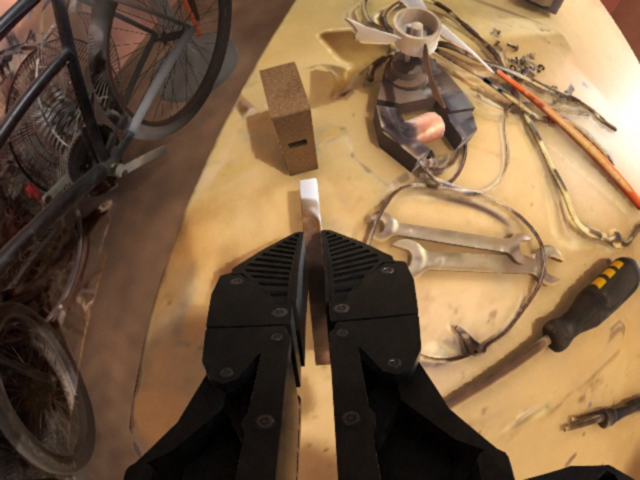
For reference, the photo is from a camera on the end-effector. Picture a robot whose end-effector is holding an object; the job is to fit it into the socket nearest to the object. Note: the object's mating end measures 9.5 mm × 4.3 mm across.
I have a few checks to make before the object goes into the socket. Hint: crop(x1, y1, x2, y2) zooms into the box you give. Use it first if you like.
crop(220, 120, 390, 290)
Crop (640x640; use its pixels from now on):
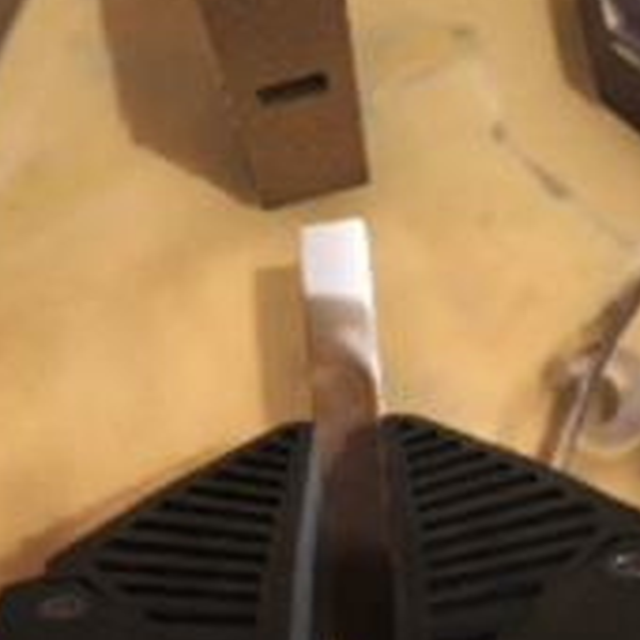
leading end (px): (331, 228)

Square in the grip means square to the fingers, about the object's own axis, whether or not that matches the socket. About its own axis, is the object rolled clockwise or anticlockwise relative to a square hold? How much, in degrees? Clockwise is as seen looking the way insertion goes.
9° anticlockwise
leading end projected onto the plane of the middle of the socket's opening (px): (297, 111)

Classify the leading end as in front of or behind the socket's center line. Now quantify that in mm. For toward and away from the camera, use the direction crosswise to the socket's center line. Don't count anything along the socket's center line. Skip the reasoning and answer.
6.3 mm behind

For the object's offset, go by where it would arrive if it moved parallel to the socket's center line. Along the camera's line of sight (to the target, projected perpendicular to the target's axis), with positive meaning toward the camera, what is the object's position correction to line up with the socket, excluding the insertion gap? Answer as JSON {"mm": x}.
{"mm": 6.3}
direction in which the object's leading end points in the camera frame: [-0.09, -0.97, 0.24]
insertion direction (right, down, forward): [-0.26, -0.93, 0.25]

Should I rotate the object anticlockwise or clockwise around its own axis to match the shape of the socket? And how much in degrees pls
7° clockwise
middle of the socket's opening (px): (291, 90)
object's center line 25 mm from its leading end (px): (346, 393)
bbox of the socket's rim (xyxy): [253, 71, 329, 110]

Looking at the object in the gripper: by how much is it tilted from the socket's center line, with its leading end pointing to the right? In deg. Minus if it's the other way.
10

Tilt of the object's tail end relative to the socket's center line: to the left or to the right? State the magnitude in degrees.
10° left
